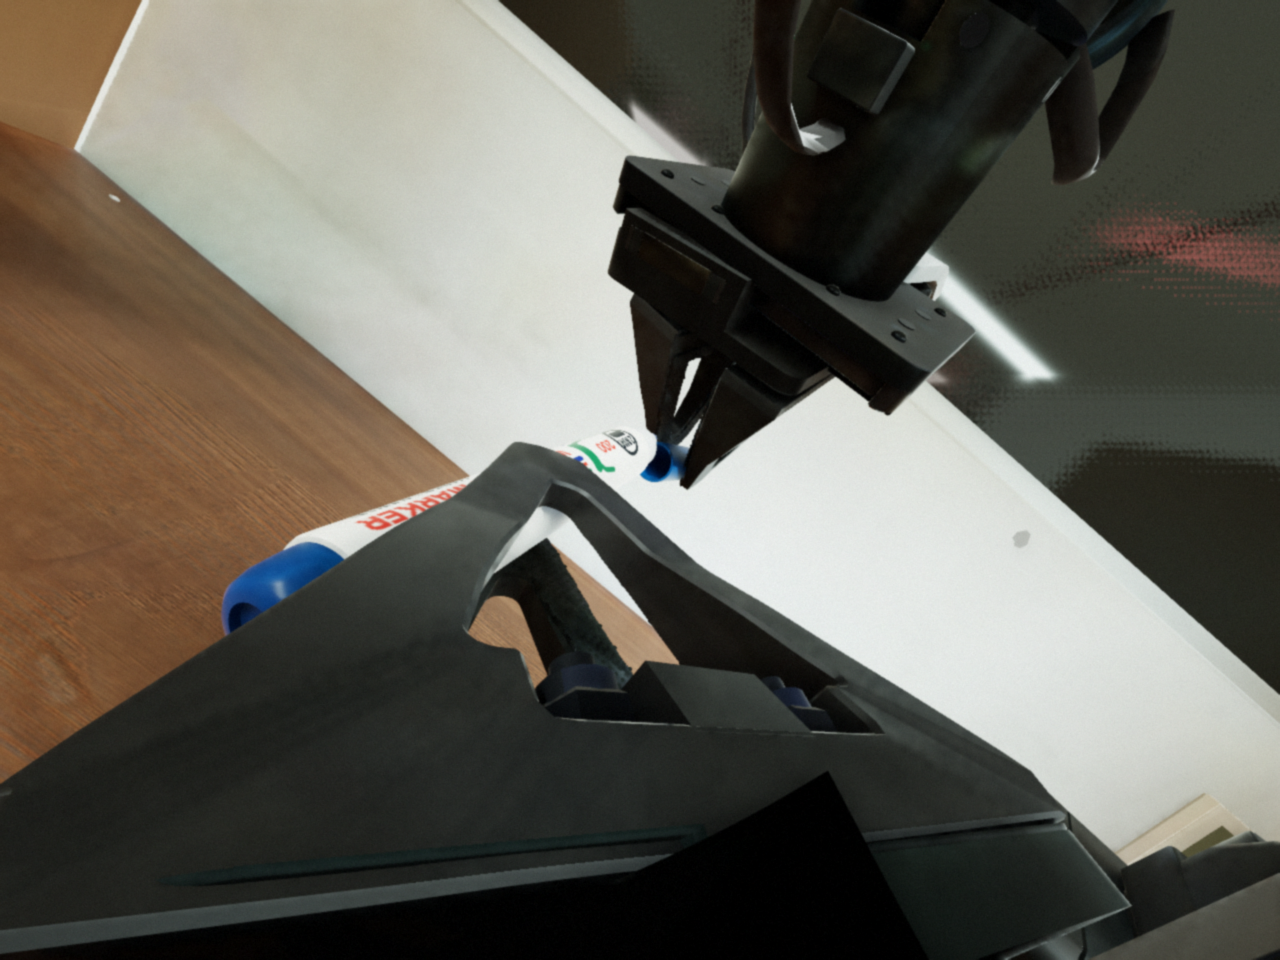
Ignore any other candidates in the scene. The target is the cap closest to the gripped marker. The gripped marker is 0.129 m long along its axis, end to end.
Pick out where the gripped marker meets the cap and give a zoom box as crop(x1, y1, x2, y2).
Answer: crop(600, 390, 730, 520)
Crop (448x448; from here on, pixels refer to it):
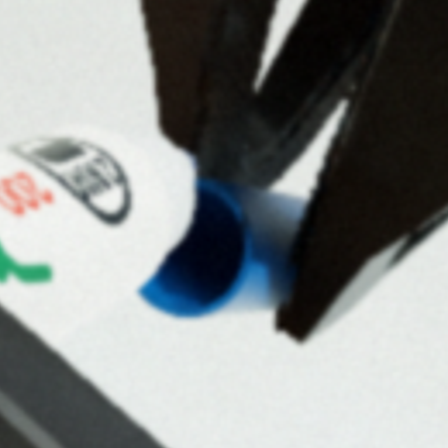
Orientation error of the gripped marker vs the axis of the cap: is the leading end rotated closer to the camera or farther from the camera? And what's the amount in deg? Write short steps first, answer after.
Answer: Leading end at (186,164)
30 mm back along its center line: (76,219)
If it were straight, that would be at (56,142)
The difference has a component of 23.0 px closer to the camera
At about 10.78 px/mm, that's 23.0 / 10.78 = 2.1 mm
Its back end leans asin(2.1 / 30) = 4° that way, so its leading end points farther from the camera
=> 4 degrees farther
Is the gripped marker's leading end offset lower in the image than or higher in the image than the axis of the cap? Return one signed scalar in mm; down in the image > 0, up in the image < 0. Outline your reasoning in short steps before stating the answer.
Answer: Leading end at (186,164), cap at (186,247)
Gap along the axis ≈ 12.9 mm
Pushed straight in, it lands at (230,171)
Its miss has a component of 80.3 px up in the image
Scale that way ≈ 9.26 px/mm
Offset = 80.3 / 9.26 = 8.7 mm
=> -8.7
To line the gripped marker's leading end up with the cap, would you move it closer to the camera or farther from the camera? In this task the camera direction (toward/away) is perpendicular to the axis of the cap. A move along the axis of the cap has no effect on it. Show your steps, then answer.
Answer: Leading end at (186,164), cap at (186,247)
Gap along the axis ≈ 12.9 mm
Pushed straight in, it lands at (230,171)
Its miss has a component of 36.1 px closer to the camera
Scale that way ≈ 8.65 px/mm
Offset = 36.1 / 8.65 = 4.2 mm
=> farther
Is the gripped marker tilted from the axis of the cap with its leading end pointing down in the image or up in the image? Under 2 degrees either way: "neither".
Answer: up
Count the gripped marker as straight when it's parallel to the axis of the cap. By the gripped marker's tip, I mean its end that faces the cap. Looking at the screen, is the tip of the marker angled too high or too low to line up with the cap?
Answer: Too high
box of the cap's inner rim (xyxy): [129, 186, 244, 309]
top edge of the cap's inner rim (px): (192,185)
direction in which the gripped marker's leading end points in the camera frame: [0.34, -0.23, 0.91]
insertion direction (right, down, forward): [0.39, -0.02, 0.92]
